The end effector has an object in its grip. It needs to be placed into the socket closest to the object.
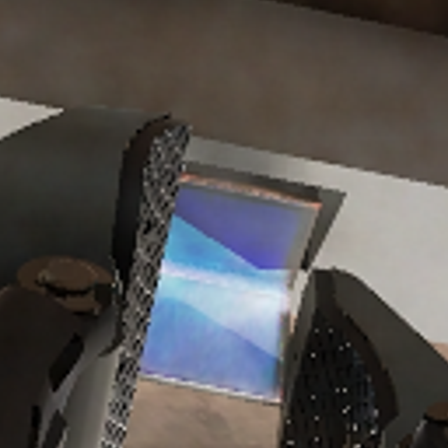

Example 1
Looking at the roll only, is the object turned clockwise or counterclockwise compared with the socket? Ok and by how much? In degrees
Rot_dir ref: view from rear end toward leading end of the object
Counterclockwise, 0.6°

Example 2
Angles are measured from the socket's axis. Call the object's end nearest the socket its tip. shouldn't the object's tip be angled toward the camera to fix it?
yes

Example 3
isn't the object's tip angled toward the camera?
no

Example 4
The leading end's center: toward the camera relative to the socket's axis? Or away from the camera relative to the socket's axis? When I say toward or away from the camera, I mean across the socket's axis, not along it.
Toward

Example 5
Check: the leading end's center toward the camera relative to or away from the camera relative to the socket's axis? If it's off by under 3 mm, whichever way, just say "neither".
Toward

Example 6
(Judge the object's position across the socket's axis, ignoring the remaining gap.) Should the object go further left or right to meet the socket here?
right

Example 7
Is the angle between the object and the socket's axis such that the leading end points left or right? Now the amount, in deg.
Left, 1.0°

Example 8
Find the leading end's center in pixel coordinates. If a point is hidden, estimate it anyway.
(230, 234)

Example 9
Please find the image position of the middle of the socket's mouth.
(250, 219)

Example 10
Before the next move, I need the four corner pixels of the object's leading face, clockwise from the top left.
(169, 166), (320, 198), (287, 298), (145, 269)

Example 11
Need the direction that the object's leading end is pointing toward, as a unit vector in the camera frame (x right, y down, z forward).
[0.08, -0.48, 0.87]

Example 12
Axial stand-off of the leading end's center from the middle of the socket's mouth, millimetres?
8 mm

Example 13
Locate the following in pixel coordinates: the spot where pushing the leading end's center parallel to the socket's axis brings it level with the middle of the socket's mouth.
(235, 187)

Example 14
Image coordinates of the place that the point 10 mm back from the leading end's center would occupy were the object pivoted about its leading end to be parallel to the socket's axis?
(224, 298)
